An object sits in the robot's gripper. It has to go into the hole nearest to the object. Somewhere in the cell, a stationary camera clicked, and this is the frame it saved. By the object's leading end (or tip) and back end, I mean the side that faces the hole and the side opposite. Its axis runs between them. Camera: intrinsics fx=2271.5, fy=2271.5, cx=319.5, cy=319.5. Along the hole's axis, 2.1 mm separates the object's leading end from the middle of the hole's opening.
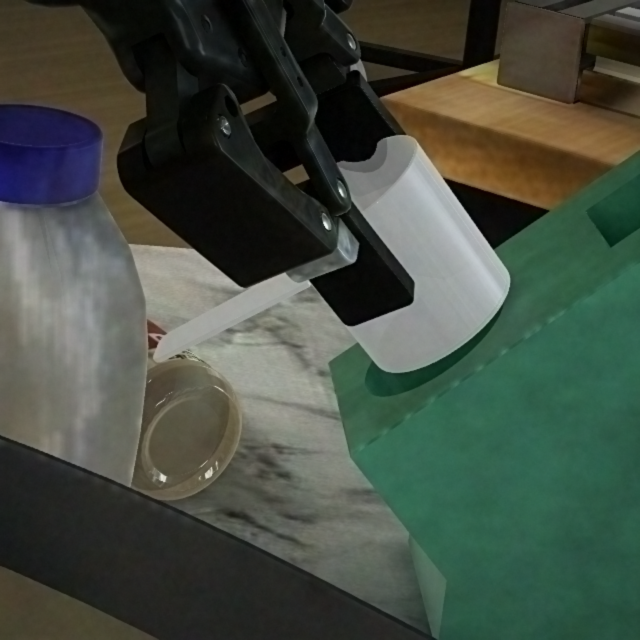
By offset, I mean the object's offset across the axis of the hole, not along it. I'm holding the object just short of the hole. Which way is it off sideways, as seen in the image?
Right.
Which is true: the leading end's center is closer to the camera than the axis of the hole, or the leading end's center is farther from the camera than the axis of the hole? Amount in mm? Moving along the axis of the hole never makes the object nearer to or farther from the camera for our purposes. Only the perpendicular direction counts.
Farther, 2 mm
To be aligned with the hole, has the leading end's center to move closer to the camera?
Yes
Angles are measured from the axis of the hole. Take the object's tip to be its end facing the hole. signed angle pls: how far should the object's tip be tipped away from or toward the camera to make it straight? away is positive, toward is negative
-2°
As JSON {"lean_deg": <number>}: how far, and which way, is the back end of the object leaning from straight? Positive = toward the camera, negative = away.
{"lean_deg": 2}
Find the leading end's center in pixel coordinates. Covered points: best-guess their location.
(443, 320)
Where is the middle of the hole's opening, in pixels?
(433, 340)
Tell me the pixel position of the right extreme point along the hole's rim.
(501, 290)
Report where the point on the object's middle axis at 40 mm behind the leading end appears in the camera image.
(364, 213)
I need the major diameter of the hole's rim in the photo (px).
167 px
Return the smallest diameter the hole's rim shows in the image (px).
62 px
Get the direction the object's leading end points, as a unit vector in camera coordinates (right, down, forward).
[0.56, 0.74, 0.37]
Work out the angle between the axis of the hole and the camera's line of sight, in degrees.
68°
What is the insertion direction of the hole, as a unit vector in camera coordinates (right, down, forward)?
[0.57, 0.74, 0.35]
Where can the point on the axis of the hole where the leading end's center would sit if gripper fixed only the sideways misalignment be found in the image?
(429, 334)
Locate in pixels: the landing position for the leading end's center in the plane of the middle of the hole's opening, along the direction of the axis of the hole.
(447, 325)
